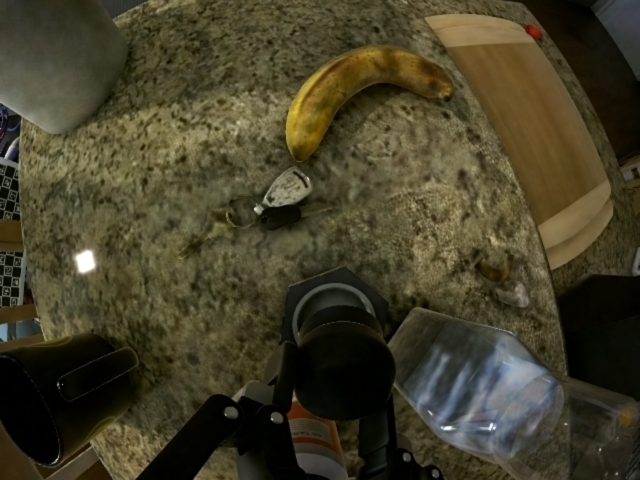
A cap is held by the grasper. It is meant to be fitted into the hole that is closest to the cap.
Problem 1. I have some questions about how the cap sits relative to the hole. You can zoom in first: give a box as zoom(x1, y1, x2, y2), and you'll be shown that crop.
zoom(240, 250, 420, 430)
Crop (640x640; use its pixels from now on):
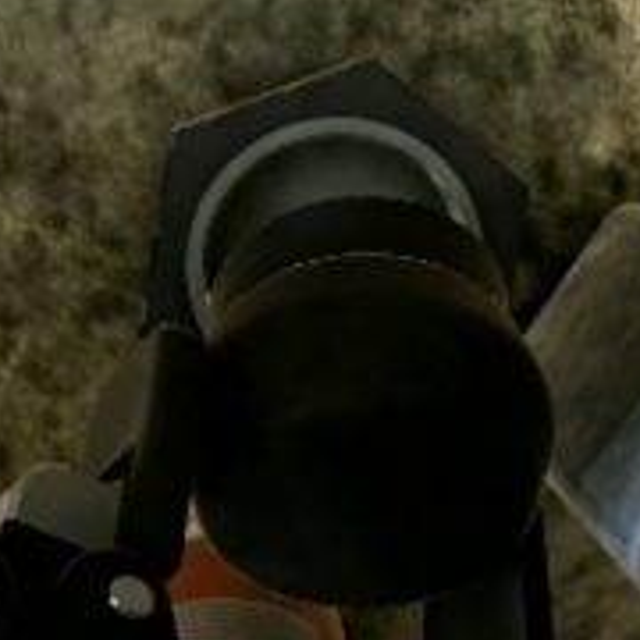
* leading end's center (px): [358, 318]
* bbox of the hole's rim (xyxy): [202, 133, 468, 394]
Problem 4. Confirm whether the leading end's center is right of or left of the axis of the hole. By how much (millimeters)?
right, 1 mm
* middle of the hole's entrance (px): [337, 266]
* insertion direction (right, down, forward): [-0.06, 0.10, 0.99]
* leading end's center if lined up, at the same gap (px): [355, 295]
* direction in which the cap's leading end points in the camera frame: [0.03, -0.34, 0.94]
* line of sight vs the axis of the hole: 12.3°
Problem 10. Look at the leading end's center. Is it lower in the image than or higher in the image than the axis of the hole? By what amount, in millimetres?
lower, 4 mm
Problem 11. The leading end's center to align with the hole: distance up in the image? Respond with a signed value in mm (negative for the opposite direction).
4
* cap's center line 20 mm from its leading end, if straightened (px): [377, 350]
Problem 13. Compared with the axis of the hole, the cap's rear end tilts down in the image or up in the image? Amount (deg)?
down, 26.1°
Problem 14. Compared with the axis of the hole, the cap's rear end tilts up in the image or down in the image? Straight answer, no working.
down
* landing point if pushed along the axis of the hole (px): [340, 287]
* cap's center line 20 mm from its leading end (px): [362, 405]
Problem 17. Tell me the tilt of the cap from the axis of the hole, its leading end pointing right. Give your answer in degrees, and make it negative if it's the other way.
4.8
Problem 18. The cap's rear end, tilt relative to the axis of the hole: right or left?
left
